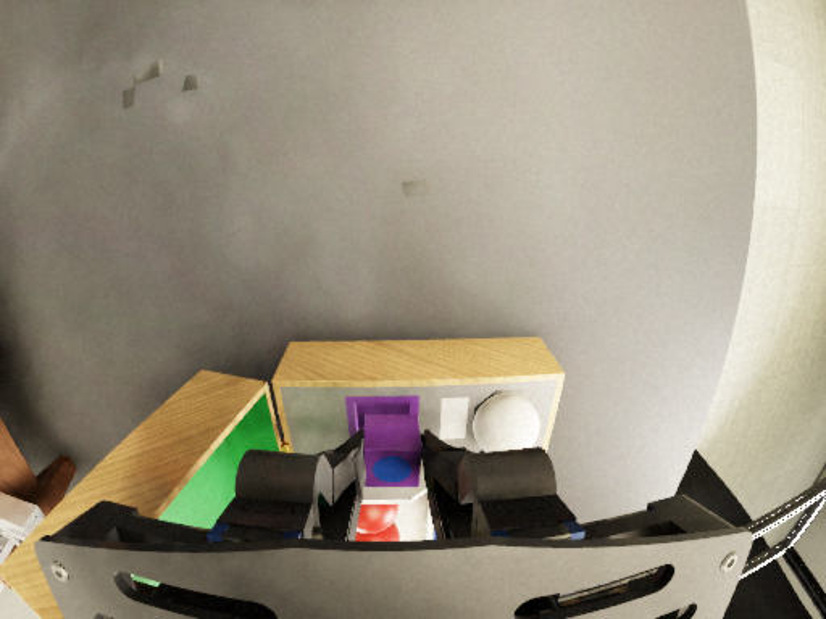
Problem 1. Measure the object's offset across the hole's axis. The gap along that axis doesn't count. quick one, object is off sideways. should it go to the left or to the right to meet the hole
to the left

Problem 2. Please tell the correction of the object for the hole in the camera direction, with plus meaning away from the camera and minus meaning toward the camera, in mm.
+3 mm

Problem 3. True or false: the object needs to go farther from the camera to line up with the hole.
True

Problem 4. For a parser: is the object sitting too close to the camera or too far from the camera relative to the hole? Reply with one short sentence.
It is too close to the camera.
